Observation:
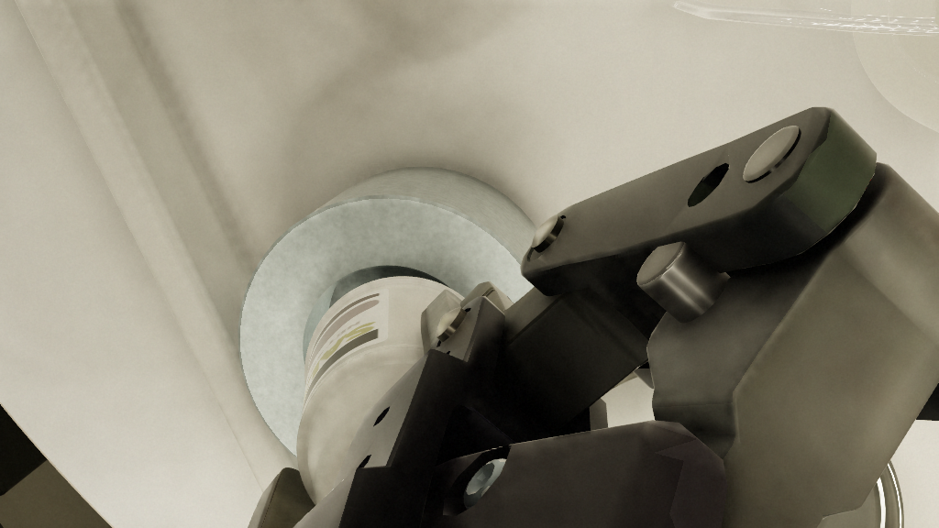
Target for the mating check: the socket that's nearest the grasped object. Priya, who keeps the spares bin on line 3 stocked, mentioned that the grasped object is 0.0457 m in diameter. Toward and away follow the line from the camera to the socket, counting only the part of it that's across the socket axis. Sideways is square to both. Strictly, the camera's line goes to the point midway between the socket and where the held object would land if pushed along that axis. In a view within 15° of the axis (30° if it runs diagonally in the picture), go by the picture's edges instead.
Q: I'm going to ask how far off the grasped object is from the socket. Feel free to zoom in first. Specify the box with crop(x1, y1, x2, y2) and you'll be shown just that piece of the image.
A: crop(220, 108, 640, 528)
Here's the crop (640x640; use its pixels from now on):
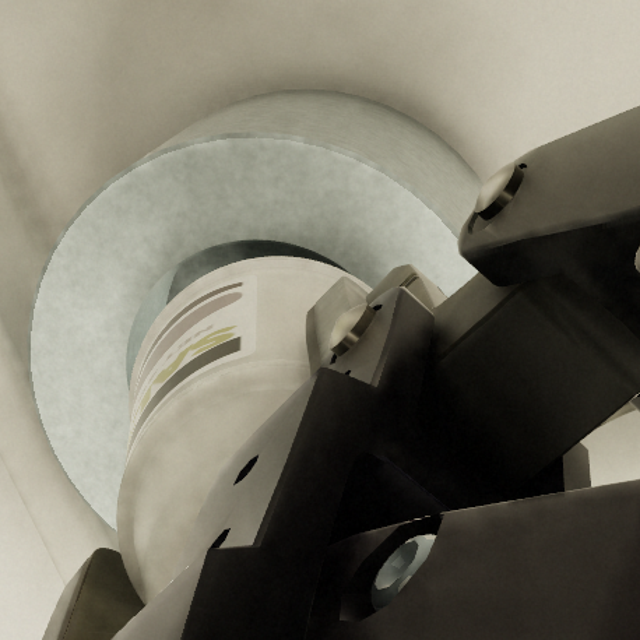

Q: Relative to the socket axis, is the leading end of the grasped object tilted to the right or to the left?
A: Left

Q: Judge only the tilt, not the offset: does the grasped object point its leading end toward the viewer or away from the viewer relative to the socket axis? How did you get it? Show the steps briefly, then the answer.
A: Leading end at (278, 399)
10 mm back along its center line: (278, 418)
If it were straight, that would be at (265, 424)
The difference has a component of 10.7 px toward the viewer
At about 6.13 px/mm, that's 10.7 / 6.13 = 1.7 mm
Its rear end leans asin(1.7 / 10) = 10° that way, so its leading end points away from the viewer
So: Away

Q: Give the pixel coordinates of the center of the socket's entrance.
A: (263, 376)

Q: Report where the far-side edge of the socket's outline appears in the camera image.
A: (202, 487)

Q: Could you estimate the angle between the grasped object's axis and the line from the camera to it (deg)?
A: 17

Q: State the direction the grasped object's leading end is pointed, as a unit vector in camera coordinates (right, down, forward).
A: [-0.08, -0.17, 0.98]

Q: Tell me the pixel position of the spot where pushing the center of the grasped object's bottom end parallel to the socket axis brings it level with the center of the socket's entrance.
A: (291, 374)

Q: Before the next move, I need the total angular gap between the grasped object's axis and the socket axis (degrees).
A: 13
